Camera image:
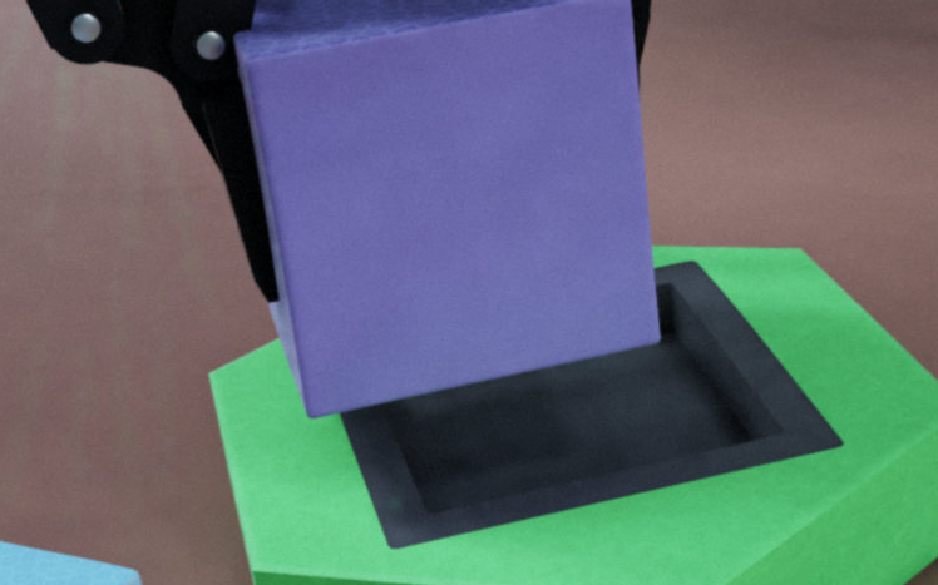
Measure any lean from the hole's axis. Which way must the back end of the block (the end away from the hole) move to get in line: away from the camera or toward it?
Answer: Toward it
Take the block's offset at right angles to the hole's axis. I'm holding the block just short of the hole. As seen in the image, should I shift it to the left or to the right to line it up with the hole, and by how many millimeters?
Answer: To the right, 17.9 mm
